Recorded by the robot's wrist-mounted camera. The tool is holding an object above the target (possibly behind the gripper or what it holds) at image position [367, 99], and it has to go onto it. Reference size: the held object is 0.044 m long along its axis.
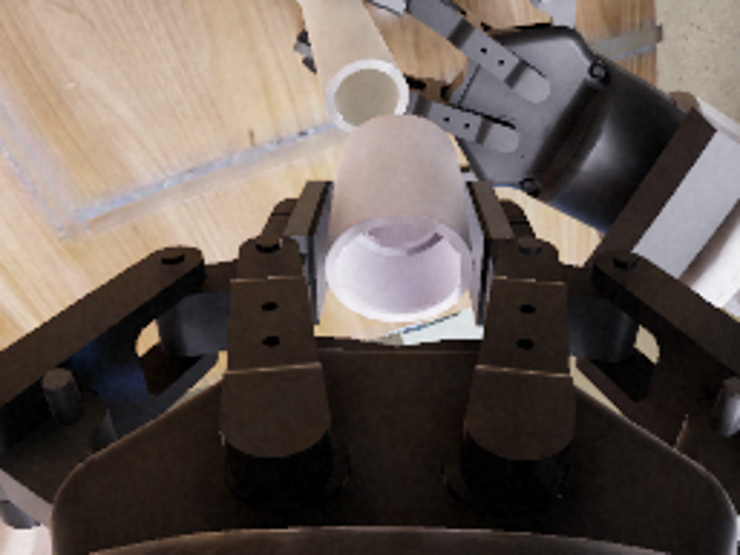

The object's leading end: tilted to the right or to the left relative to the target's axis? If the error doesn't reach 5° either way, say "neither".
Right
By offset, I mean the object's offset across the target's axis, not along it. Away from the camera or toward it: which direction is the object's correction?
Toward the camera.
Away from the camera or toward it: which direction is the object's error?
Away from the camera.
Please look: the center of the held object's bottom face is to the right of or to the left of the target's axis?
Right
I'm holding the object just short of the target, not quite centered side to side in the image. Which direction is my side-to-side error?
Rightward.
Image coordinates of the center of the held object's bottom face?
[398, 165]
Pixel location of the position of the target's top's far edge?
[380, 133]
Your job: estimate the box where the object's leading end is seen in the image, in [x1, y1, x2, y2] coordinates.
[338, 112, 457, 212]
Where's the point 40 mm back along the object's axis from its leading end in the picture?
[399, 261]
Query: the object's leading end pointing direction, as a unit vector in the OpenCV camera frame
[0.04, -0.61, 0.79]
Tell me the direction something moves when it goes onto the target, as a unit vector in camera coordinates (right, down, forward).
[-0.16, -0.59, 0.79]
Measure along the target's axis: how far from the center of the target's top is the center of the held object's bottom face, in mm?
29.3 mm
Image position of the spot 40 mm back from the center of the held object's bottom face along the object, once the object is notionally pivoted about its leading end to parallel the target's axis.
[433, 258]
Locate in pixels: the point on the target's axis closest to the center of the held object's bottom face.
[384, 145]
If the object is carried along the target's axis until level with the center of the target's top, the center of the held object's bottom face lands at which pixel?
[379, 117]
